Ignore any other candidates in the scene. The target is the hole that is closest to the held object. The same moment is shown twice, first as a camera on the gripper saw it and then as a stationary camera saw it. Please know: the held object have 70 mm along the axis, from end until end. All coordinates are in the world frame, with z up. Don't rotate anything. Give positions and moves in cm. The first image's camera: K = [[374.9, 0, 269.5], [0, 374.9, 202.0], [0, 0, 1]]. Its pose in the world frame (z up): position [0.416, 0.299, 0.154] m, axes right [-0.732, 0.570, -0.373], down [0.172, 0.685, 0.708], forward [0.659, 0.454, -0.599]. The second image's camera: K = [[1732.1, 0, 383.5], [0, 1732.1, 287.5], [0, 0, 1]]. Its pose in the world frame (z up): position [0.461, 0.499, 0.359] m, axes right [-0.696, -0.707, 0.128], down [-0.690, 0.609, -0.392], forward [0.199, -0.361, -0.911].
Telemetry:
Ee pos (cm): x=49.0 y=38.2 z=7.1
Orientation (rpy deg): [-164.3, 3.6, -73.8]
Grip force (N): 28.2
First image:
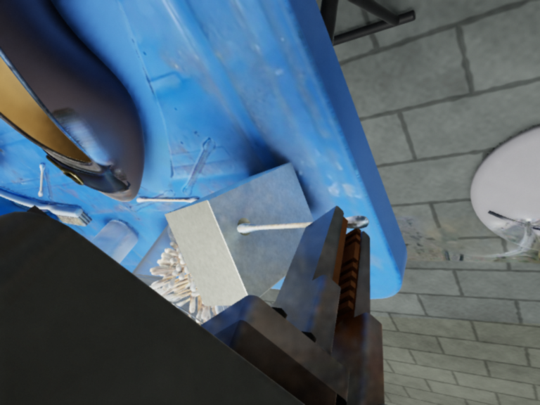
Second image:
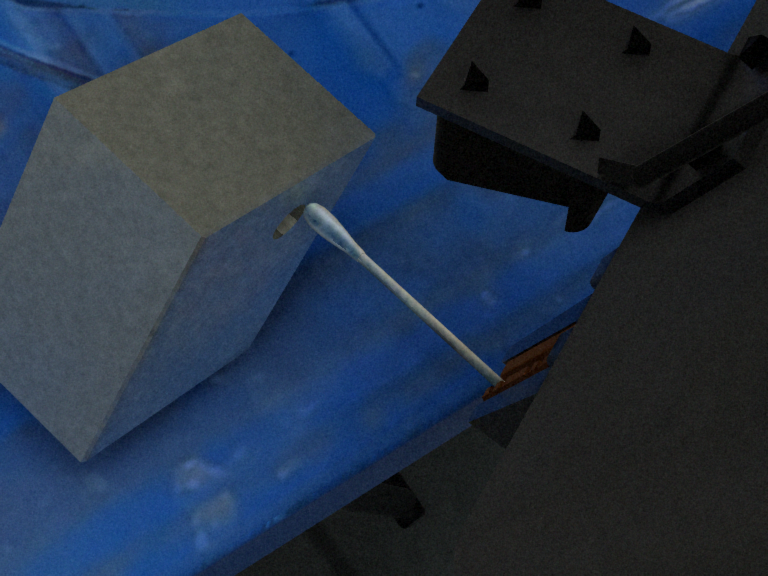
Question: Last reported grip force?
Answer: 28.2 N
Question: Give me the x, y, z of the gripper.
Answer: x=49.0 y=38.2 z=7.1
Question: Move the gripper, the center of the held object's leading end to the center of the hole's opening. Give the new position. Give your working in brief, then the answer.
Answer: Now at x=49.0 y=38.2 z=7.1
Move by x=0.1 y=0.3 z=-0.4
x: 49.0 + 0.1 = 49.1
y: 38.2 + 0.3 = 38.5
z: 7.1 - 0.4 = 6.7
=> x=49.1 y=38.5 z=6.7
